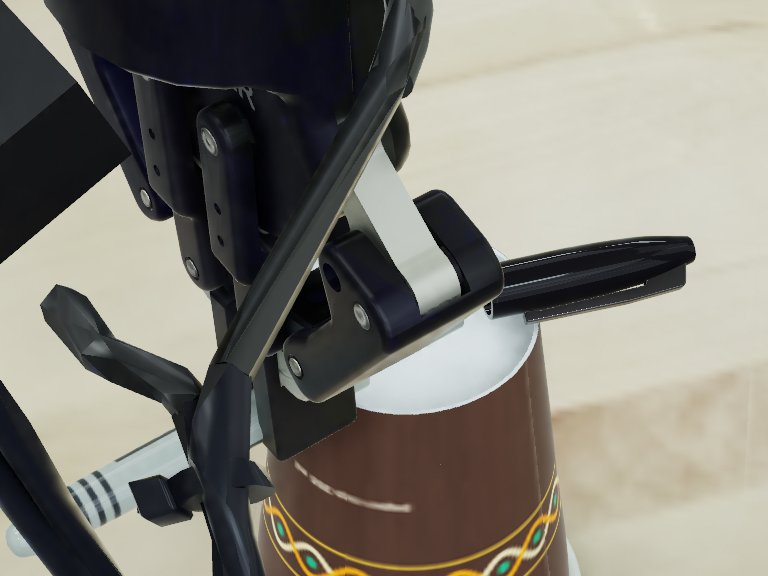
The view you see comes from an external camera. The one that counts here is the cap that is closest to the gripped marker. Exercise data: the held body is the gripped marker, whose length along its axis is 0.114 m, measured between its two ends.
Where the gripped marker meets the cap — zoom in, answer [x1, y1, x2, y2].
[440, 240, 560, 360]
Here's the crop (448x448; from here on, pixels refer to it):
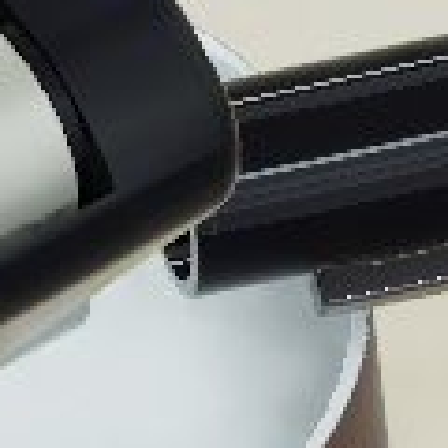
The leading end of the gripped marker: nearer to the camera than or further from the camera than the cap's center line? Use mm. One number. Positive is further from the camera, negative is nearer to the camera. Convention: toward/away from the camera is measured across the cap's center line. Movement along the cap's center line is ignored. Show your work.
Leading end at x=47, y=261, cap at x=167, y=199
Gap along the axis ≈ 9.7 mm
Pushed straight in, it lands at x=199, y=228
Its miss has a component of 24.8 px nearer to the camera
Scale that way ≈ 3.49 px/mm
Offset = 24.8 / 3.49 = 7.1 mm
Answer: -7.1
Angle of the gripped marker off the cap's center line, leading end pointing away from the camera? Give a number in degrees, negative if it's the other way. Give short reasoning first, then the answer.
If it were straight, the gripped marker would be seen about 79° from end-on
It's seen about 68° from end-on
Its rear end leans 79 - 68 = 11° nearer to the camera, so its leading end points further from the camera
Answer: 11
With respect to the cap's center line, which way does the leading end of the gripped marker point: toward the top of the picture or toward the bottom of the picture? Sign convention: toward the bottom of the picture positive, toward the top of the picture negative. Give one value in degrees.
-15
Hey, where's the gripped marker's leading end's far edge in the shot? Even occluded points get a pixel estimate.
x=21, y=270
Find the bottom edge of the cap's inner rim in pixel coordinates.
x=185, y=282
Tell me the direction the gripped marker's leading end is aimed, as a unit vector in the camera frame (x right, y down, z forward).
[0.83, -0.43, 0.35]
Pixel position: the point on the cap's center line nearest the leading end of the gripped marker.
x=17, y=232
